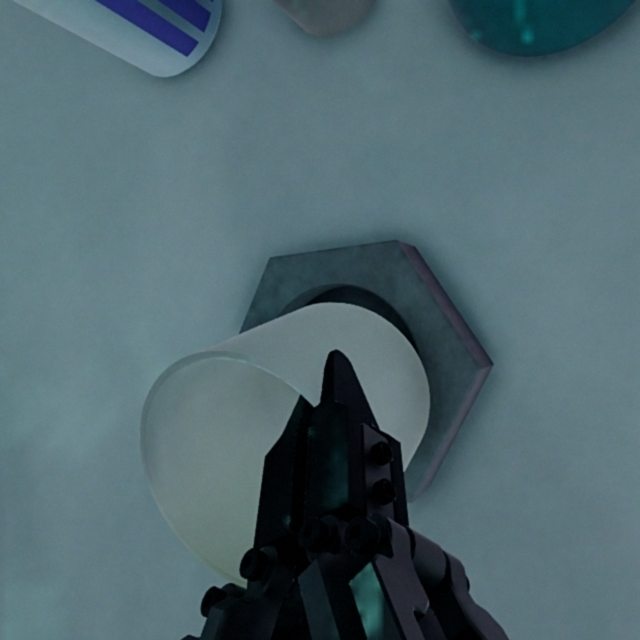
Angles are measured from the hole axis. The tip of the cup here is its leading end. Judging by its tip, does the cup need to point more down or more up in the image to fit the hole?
down

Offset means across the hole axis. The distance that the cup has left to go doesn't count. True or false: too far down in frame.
True

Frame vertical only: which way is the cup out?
Toward the bottom

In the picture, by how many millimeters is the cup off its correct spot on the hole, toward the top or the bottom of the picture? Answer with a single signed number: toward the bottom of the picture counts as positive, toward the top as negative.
+7 mm

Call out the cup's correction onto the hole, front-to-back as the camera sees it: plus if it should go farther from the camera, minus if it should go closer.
+7 mm
